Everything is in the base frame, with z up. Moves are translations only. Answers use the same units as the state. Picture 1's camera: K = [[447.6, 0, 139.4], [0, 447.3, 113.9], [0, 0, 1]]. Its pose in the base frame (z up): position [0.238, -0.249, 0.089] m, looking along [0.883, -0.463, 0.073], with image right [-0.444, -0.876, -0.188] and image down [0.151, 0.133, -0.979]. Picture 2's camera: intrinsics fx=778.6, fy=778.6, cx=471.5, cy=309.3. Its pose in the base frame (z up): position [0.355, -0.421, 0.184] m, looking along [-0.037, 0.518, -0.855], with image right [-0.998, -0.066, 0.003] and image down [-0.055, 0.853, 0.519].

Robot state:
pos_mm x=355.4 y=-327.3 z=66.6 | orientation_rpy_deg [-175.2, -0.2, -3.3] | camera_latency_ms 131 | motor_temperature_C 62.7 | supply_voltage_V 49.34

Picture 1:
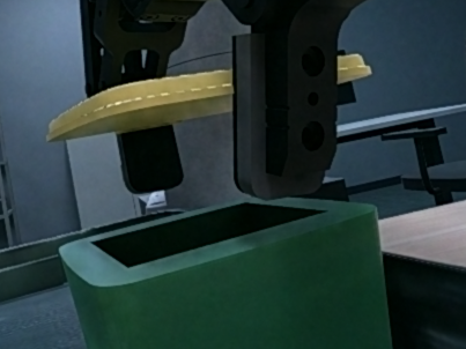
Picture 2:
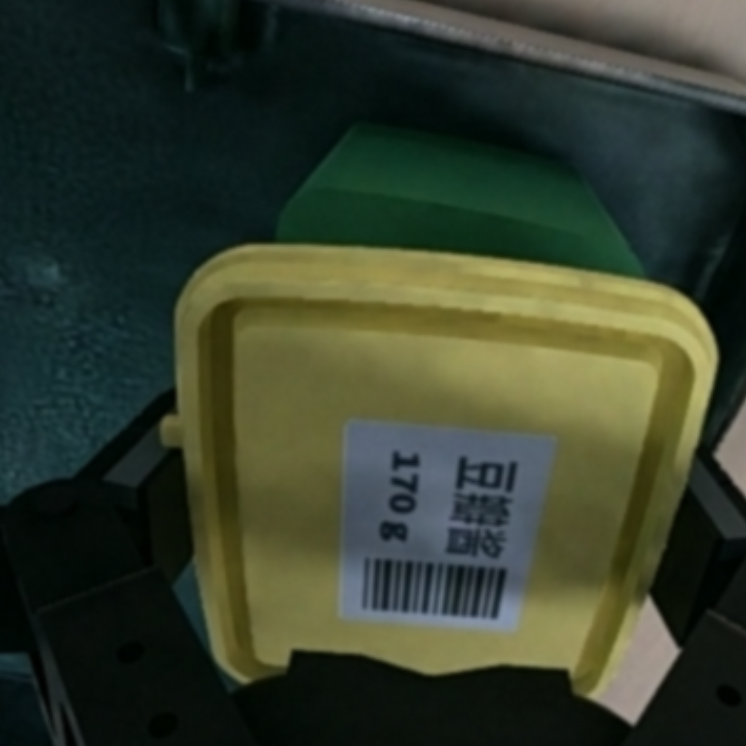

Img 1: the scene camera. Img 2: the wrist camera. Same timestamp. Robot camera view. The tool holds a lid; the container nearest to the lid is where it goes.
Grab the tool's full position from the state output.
x=355.4 y=-327.3 z=66.6
